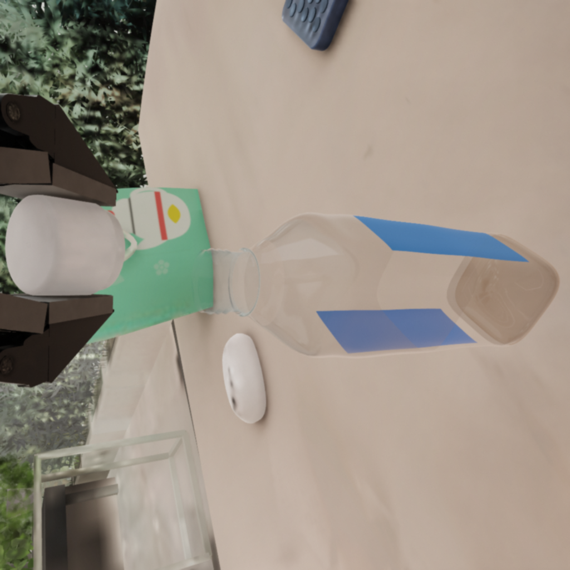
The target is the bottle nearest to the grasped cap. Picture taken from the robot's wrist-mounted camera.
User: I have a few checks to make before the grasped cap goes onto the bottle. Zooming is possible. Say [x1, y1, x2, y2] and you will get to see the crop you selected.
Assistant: [0, 90, 290, 380]
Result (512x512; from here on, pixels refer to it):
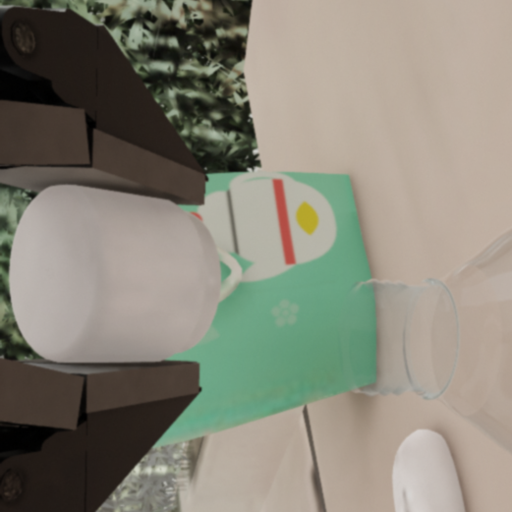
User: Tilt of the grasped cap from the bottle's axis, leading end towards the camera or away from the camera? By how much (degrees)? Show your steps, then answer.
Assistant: If it were straight, the grasped cap would be seen about 82° from end-on
It's seen about 56° from end-on
Its rear end leans 82 - 56 = 26° towards the camera, so its leading end points away from the camera
Answer: 26 degrees away
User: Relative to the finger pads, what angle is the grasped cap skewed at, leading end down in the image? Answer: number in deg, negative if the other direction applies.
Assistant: 0
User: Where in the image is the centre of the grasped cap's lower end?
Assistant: (175, 281)
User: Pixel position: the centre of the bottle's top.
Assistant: (365, 337)
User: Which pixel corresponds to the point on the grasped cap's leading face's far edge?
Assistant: (133, 281)
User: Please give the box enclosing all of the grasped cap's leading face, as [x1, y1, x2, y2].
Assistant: [133, 210, 222, 353]
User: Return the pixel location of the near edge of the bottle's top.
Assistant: (387, 340)
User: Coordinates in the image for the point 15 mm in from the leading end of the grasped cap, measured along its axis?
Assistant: (103, 276)
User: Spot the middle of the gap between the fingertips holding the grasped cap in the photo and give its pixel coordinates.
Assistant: (137, 281)
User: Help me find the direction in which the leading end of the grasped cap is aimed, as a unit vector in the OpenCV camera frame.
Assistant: [0.54, 0.00, 0.84]
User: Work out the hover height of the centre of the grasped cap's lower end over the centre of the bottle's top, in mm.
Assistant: 40.3
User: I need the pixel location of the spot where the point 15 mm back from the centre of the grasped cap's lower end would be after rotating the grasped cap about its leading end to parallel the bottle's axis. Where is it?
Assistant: (91, 277)
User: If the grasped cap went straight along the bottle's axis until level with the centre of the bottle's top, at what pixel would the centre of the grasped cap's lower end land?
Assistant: (365, 292)
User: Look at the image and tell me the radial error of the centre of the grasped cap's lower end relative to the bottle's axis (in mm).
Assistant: 10.3
